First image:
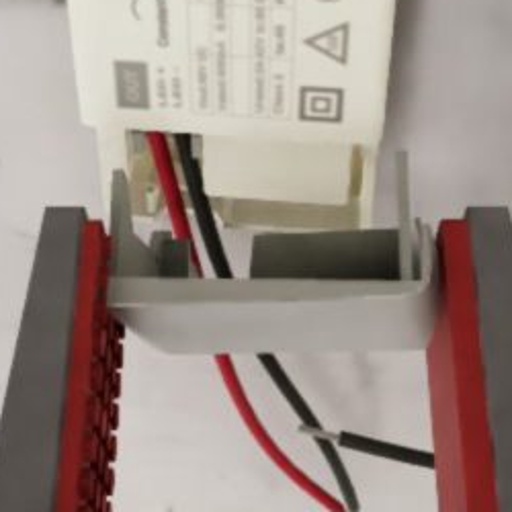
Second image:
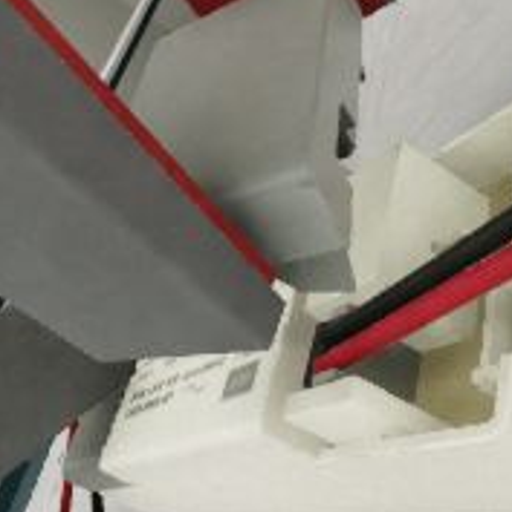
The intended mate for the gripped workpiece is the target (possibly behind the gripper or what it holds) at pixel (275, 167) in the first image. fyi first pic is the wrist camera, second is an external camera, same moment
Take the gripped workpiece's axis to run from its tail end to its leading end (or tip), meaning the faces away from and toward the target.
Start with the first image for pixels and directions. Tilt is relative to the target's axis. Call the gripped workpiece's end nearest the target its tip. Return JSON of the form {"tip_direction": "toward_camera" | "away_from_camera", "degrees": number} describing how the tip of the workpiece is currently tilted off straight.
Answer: {"tip_direction": "toward_camera", "degrees": 27}

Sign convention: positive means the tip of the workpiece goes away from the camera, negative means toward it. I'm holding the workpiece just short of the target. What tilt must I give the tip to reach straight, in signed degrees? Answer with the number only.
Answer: 27

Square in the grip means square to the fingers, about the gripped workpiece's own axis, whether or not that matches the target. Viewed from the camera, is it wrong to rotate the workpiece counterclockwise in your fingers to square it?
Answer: Yes

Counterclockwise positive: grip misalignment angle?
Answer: +12°

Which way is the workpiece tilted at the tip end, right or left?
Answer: Left

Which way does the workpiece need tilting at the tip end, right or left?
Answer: Right

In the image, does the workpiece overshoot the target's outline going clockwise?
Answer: No.

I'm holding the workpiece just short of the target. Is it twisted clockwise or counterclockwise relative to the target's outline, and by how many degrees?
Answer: Counterclockwise, 11 degrees.

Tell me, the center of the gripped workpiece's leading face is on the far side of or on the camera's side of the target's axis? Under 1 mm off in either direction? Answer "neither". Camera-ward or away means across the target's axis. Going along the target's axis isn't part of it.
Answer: Camera's side

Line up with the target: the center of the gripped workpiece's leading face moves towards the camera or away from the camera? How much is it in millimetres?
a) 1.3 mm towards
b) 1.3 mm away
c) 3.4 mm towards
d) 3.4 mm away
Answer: d
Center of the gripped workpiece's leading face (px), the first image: [273, 192]
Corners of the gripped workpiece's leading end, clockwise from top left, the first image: [112, 169], [406, 150], [423, 214], [164, 227]
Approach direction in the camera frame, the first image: [0.13, -0.60, 0.79]
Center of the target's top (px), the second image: [352, 225]
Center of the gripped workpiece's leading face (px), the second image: [277, 198]
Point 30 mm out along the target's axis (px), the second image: [133, 92]
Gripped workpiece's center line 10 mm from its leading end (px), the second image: [236, 138]
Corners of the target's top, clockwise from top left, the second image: [335, 184], [404, 136], [375, 278], [302, 312]
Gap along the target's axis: 8.8 mm
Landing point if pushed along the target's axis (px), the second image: [335, 233]
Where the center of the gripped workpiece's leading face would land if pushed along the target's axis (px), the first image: [278, 148]

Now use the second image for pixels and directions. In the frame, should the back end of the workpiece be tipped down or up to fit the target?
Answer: down

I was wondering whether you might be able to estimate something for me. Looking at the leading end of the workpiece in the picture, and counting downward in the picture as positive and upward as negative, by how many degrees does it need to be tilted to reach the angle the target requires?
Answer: -20°

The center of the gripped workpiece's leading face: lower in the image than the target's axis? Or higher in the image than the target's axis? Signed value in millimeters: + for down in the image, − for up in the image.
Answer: 1.9

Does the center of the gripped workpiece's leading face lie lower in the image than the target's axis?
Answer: Yes
